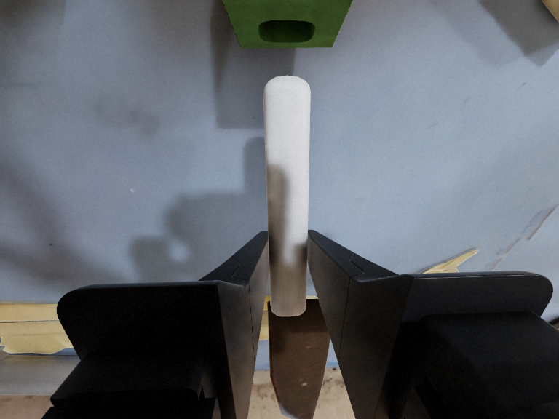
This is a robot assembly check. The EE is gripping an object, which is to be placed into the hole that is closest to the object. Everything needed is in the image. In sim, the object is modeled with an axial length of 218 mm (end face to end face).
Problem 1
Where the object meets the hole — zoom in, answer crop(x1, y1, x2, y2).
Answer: crop(120, 0, 410, 290)
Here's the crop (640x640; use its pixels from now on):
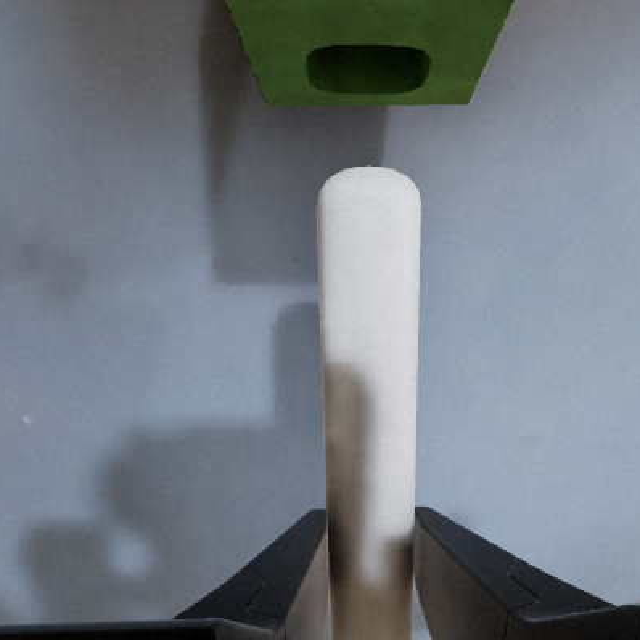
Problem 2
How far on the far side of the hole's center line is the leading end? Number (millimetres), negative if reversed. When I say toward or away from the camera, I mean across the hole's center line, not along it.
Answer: +8.0
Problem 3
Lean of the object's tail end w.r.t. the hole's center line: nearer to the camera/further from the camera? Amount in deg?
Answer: 1 deg further
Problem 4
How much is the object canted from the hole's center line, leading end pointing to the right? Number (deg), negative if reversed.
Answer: -1
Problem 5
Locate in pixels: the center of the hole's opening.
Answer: x=367, y=71
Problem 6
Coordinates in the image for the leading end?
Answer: x=367, y=169
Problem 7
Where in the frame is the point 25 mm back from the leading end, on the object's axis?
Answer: x=368, y=308
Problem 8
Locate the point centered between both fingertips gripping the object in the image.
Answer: x=363, y=528
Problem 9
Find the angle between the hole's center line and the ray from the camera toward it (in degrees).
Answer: 64
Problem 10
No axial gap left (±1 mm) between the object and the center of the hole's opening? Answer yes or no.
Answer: No
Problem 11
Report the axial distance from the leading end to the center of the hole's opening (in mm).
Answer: 11.8
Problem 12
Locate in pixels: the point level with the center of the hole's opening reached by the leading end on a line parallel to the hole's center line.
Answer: x=368, y=96
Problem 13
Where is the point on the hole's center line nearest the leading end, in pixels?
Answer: x=367, y=152
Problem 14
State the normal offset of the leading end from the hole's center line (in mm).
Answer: 8.0
